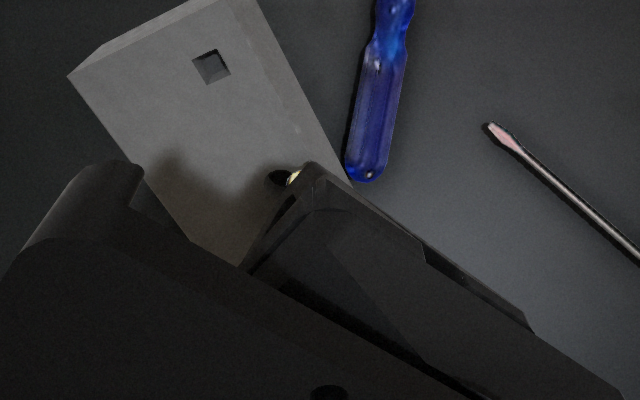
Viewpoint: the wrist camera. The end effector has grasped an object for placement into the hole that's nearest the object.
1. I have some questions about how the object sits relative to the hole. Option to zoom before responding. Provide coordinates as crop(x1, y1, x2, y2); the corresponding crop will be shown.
crop(250, 130, 370, 250)
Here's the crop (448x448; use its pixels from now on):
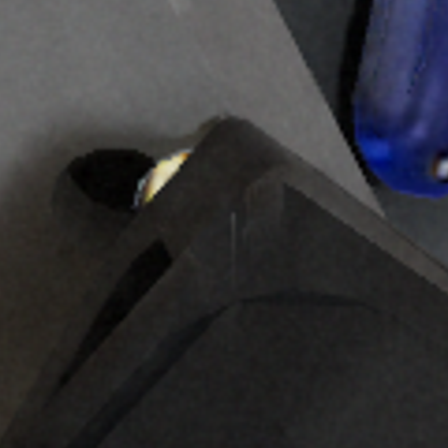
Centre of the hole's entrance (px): (119, 207)
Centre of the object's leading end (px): (197, 196)
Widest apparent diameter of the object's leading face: 128 px
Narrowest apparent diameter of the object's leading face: 111 px
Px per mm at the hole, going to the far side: 10.4

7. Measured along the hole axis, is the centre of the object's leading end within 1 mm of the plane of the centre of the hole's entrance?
Yes
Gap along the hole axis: 1 mm
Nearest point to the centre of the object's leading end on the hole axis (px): (118, 211)
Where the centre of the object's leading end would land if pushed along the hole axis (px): (198, 191)

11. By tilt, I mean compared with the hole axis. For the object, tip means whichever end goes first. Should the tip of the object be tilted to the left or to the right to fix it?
The tip should be tilted to the right.

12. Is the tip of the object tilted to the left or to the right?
The tip is tilted to the left.

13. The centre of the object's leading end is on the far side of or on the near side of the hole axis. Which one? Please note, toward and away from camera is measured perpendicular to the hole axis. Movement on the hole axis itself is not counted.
Near side
